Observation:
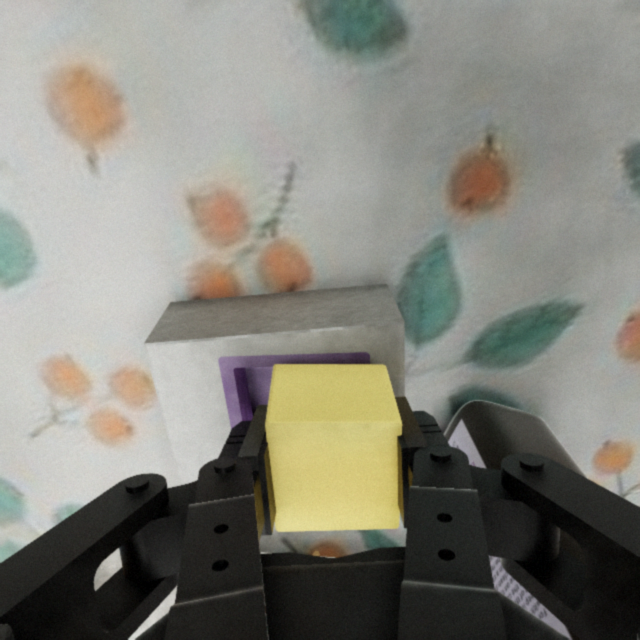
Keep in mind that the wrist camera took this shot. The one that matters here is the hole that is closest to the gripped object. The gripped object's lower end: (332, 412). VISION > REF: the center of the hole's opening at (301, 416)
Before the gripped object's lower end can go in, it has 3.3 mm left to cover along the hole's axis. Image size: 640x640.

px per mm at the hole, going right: 2.9
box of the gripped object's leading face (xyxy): [272, 357, 387, 463]
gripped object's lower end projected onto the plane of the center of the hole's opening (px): (331, 406)

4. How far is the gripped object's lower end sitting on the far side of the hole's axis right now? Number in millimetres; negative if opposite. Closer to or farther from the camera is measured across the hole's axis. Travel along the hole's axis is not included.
-3

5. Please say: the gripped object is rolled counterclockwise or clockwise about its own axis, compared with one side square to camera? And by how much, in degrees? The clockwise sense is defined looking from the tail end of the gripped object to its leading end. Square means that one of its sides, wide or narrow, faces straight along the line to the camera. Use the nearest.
1° counterclockwise
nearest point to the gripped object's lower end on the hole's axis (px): (301, 422)
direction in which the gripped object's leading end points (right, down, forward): [0.00, -0.35, 0.94]
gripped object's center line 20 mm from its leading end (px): (333, 448)
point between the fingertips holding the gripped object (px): (333, 437)

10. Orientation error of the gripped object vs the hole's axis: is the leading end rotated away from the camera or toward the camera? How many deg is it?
4° away
